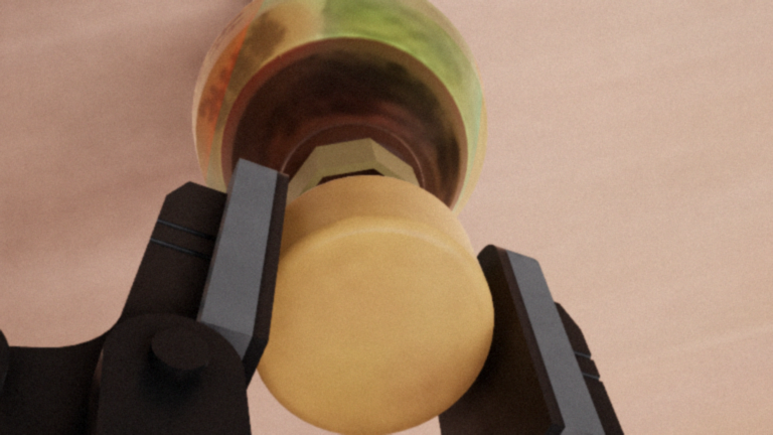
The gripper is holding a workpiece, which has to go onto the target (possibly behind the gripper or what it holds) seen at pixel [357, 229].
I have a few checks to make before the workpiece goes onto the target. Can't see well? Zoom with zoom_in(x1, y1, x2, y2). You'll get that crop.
zoom_in(130, 5, 560, 435)
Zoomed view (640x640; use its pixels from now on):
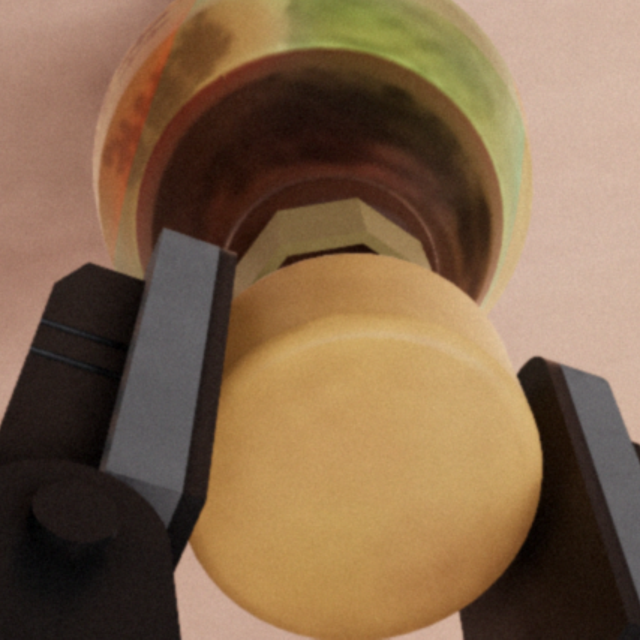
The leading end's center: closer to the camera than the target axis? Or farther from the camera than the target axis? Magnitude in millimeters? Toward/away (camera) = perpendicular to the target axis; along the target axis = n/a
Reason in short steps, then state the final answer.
Leading end at [348, 406], target at [338, 333]
Gap along the axis ≈ 29.7 mm
Pushed straight on, it lands at [328, 292]
Its miss has a component of 42.2 px closer to the camera
Scale that way ≈ 7.99 px/mm
Offset = 42.2 / 7.99 = 5.3 mm
Answer: 5.3 mm closer
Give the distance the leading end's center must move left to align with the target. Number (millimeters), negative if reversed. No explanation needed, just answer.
-0.3
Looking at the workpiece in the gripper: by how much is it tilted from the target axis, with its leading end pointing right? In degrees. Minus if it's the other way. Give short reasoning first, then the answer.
Leading end at [348, 406]
10 mm back along its center line: [359, 455]
If it were straight, that would be at [357, 457]
The difference has a component of 1.7 px right
At about 11.64 px/mm, that's 1.7 / 11.64 = 0.1 mm
Its rear end leans asin(0.1 / 10) = 1° that way, so its leading end points left
Answer: -1
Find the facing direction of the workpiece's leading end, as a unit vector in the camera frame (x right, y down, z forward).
[-0.11, -0.36, 0.93]
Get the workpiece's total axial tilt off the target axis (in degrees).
1
